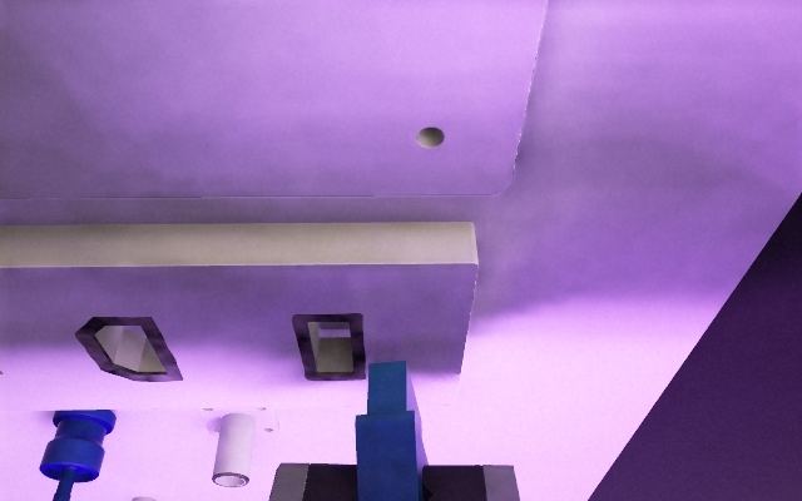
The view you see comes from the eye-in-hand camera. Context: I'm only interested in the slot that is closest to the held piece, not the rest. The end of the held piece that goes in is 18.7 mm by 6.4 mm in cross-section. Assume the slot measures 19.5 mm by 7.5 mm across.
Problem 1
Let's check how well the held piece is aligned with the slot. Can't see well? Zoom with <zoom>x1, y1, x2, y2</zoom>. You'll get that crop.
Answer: <zoom>240, 191, 550, 501</zoom>
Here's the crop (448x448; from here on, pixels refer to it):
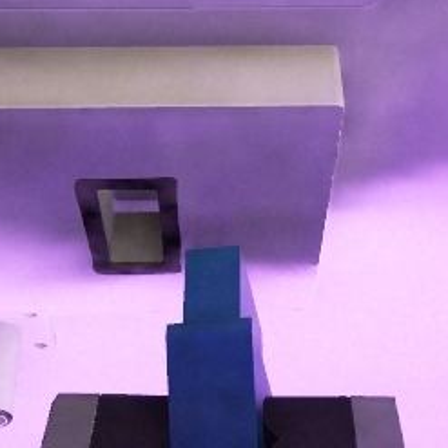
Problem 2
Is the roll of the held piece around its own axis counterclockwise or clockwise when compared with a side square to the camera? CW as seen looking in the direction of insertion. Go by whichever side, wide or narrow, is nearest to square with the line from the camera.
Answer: Counterclockwise
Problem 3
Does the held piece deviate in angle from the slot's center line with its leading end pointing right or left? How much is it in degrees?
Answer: Right, 2°
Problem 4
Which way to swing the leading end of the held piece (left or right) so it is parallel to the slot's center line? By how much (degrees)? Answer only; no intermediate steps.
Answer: Left, 2°
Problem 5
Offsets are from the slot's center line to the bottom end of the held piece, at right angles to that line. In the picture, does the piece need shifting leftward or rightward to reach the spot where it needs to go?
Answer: It needs shifting leftward.
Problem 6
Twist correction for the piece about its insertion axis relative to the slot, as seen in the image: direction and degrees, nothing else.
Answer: clockwise 10°
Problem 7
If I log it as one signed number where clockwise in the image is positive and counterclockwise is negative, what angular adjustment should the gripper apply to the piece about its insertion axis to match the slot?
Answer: 10°
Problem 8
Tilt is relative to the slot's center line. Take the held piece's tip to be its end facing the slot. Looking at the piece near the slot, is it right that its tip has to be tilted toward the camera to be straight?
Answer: Yes
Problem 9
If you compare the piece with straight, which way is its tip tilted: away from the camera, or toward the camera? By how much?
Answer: Away from the camera, 8 degrees
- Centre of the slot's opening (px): x=132, y=230
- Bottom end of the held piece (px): x=225, y=293
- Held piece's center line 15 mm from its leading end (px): x=224, y=407
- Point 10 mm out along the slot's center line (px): x=128, y=302
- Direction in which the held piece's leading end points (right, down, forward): [0.00, -0.69, 0.73]
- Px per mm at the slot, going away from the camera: 3.9
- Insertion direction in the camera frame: [-0.02, -0.78, 0.62]
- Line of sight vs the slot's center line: 60°
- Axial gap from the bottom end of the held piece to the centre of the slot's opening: 8.9 mm
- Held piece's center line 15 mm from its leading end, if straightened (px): x=227, y=415
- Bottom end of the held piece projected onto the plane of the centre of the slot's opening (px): x=224, y=230
